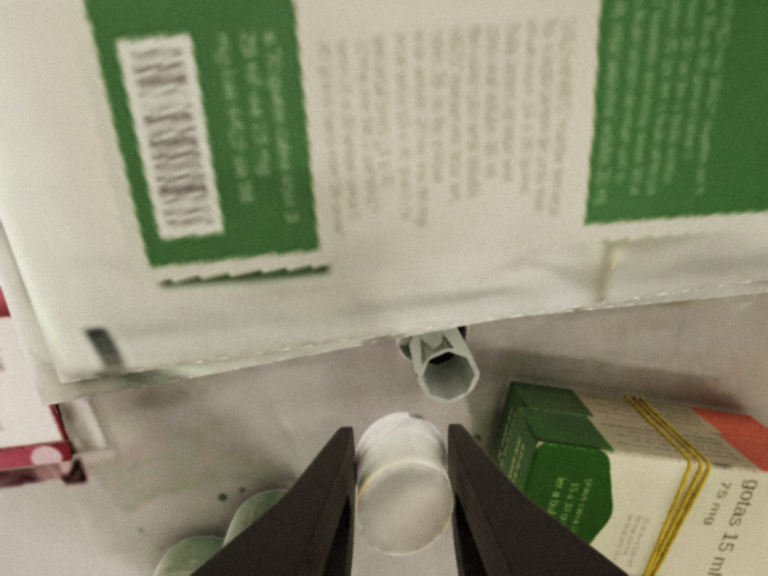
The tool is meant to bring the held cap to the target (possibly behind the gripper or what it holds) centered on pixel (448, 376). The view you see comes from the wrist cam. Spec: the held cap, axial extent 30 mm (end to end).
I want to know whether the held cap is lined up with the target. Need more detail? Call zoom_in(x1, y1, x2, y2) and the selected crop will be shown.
zoom_in(290, 256, 610, 576)
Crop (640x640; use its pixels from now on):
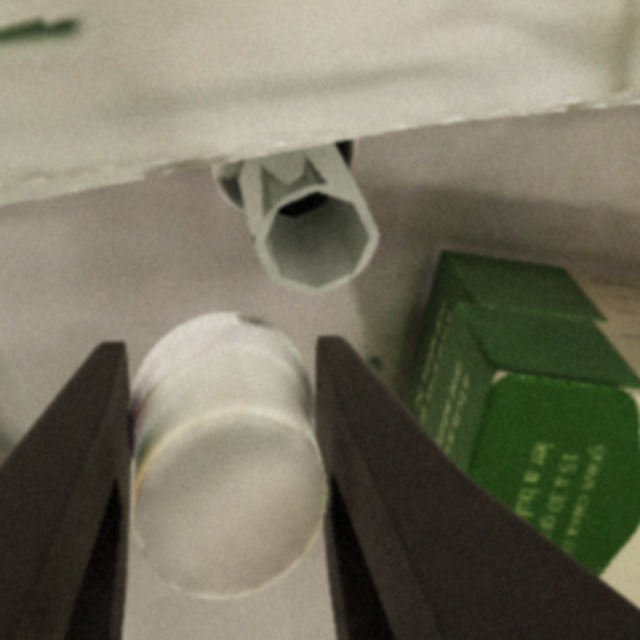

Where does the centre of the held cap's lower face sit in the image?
(218, 395)

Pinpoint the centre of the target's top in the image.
(316, 241)

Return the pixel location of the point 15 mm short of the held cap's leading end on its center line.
(223, 444)

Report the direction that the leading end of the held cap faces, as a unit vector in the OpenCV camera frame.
[-0.01, -0.01, 1.00]

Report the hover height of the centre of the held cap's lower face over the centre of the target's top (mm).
19 mm

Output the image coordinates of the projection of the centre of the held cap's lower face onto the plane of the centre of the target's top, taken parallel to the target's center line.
(210, 316)

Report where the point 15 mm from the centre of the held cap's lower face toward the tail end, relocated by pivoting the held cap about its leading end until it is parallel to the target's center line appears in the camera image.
(225, 479)

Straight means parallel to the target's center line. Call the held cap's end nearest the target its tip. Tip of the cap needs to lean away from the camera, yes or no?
No

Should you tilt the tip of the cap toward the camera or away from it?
toward

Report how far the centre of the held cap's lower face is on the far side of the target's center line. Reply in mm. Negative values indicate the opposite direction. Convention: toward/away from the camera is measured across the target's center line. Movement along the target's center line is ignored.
8

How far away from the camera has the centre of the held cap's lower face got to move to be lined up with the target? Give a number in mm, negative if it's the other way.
-8

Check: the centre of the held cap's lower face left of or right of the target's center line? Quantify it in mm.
Left, 17 mm

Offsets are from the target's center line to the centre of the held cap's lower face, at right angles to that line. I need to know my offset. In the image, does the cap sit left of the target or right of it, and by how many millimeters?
Left of it, 17 mm
